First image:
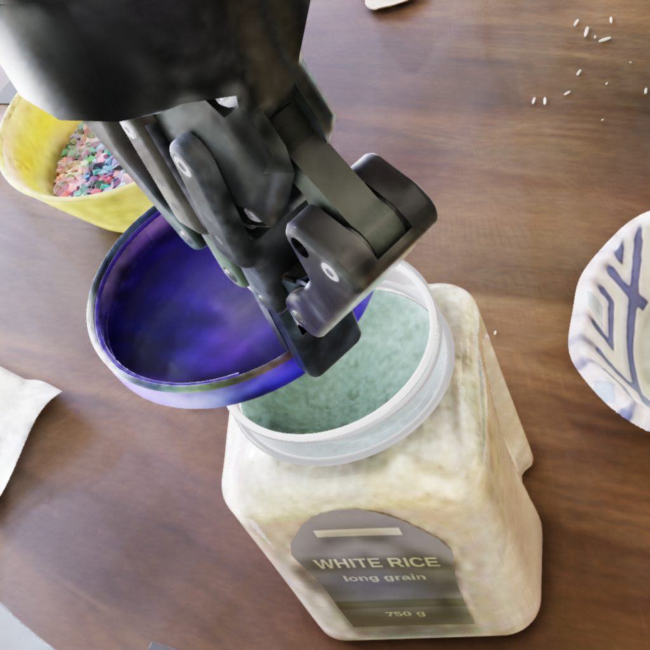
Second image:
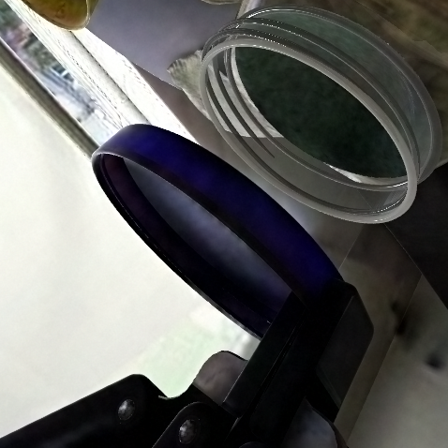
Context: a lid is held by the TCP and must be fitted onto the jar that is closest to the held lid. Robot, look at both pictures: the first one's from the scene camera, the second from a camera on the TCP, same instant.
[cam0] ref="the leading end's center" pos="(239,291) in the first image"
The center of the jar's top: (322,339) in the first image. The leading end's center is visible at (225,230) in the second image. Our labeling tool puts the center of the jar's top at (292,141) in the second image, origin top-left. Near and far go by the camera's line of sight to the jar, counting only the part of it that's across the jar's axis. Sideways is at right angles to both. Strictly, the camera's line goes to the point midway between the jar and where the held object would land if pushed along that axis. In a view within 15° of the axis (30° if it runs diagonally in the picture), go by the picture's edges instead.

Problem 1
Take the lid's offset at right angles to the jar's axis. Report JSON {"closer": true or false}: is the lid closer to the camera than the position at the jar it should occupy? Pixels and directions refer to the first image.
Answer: {"closer": false}
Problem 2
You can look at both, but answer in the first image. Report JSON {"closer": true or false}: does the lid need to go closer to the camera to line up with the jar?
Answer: {"closer": true}
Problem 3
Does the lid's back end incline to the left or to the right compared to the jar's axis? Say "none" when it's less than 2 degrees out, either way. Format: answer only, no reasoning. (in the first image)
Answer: none
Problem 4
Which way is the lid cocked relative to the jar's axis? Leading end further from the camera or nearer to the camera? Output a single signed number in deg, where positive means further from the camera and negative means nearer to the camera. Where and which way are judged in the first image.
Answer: -1
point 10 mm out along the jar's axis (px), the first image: (313,323)
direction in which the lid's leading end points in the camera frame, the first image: [0.32, 0.62, 0.72]
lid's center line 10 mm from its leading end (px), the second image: (207,254)
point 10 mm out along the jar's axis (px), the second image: (277,162)
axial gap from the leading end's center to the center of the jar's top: 33 mm
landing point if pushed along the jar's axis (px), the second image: (278,160)
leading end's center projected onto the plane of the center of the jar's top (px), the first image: (274,348)
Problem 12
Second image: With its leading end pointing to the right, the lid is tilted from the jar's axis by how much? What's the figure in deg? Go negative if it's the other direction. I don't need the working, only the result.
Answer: 1
